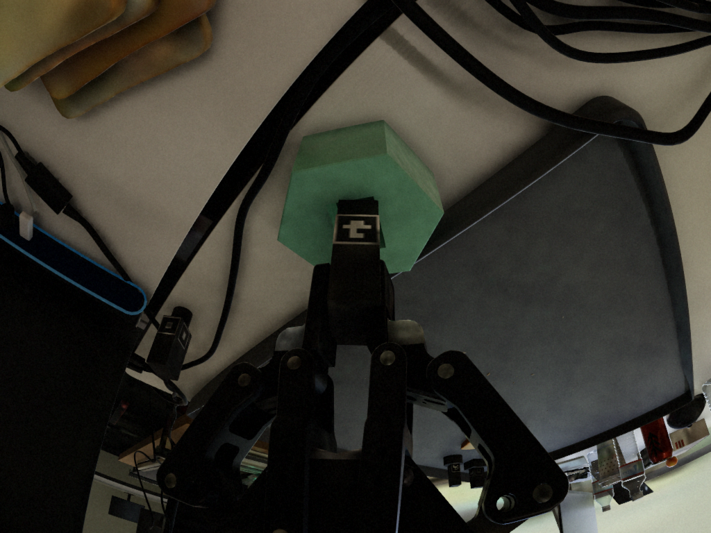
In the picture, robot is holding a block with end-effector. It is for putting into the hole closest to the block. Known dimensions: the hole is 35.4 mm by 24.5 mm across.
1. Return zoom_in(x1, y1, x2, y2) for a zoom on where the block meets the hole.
zoom_in(250, 150, 510, 410)
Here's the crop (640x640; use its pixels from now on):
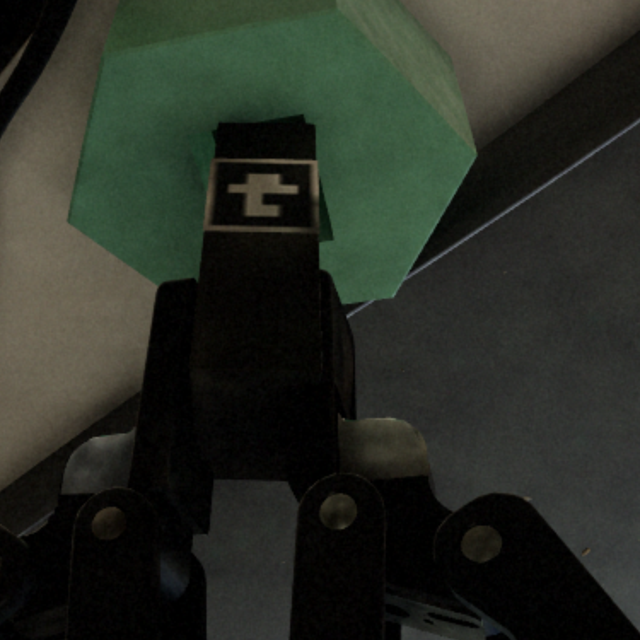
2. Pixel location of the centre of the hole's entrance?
[264, 189]
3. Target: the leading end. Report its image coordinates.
[266, 160]
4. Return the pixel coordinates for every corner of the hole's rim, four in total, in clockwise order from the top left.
[185, 134], [304, 113], [335, 240], [229, 256]
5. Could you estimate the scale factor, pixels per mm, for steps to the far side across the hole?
3.6
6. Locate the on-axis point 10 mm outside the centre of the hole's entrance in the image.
[263, 221]
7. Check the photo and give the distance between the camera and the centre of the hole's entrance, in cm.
19.0 cm
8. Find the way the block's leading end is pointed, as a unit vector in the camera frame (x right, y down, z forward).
[0.03, -0.72, 0.69]
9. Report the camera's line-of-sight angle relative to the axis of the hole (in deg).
40
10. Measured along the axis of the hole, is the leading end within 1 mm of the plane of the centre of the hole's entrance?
yes
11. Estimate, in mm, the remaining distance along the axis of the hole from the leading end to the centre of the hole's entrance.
1 mm
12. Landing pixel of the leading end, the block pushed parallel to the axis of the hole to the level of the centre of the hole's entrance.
[266, 159]
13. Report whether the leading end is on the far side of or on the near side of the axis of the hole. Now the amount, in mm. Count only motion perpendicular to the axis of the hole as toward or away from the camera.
8 mm to the near side
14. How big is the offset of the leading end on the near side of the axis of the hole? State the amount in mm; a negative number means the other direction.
8
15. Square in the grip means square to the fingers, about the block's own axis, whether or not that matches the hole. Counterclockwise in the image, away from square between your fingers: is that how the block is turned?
No
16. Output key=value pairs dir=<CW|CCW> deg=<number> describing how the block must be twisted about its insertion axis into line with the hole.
dir=CCW deg=14
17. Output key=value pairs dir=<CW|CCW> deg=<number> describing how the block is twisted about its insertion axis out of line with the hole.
dir=CW deg=14
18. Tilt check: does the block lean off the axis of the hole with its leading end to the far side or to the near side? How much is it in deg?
0 deg
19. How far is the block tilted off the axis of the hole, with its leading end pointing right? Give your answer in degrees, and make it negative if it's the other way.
0
